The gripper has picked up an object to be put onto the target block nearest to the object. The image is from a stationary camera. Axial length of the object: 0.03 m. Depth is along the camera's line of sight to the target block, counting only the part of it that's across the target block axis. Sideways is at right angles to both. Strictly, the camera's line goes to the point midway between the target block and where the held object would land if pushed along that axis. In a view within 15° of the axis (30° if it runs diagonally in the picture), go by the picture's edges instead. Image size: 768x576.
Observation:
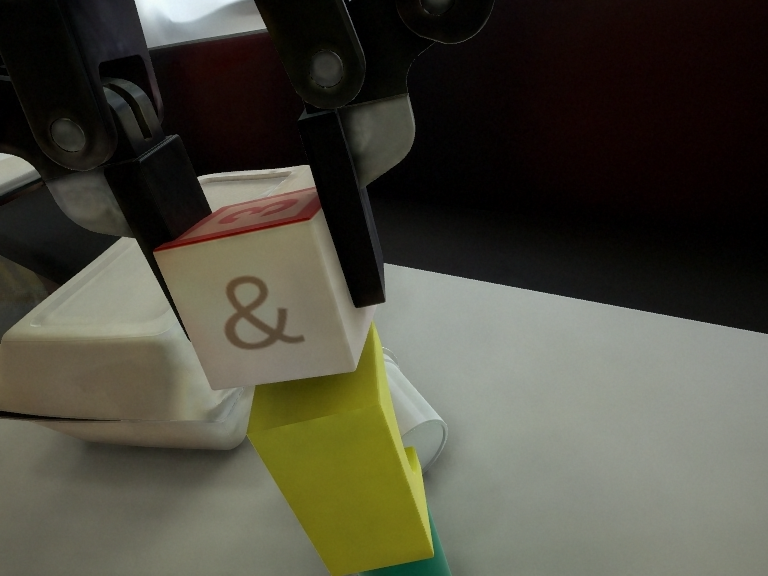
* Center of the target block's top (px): (314, 370)
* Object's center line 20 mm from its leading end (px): (274, 258)
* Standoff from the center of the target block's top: 8.0 mm
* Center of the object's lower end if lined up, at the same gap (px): (303, 344)
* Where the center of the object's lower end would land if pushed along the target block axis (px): (314, 369)
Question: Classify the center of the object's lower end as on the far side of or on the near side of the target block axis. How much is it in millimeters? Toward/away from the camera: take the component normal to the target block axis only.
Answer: 0.4 mm to the far side
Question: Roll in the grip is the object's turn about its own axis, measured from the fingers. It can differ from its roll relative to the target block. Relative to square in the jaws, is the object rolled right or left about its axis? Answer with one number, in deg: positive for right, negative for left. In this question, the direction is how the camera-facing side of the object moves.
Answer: -7
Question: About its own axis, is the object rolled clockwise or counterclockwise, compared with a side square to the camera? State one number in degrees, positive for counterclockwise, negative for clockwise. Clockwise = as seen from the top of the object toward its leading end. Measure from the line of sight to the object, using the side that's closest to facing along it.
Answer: -24
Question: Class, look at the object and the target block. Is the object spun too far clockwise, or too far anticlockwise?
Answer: clockwise
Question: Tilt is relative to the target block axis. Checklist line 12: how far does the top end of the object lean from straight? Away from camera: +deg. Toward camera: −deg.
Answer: 12°
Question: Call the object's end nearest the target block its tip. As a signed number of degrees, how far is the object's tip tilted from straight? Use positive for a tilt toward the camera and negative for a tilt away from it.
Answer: +12°
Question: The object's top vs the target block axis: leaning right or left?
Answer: Right
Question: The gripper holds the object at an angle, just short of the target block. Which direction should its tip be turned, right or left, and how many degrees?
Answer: Right, 4 degrees
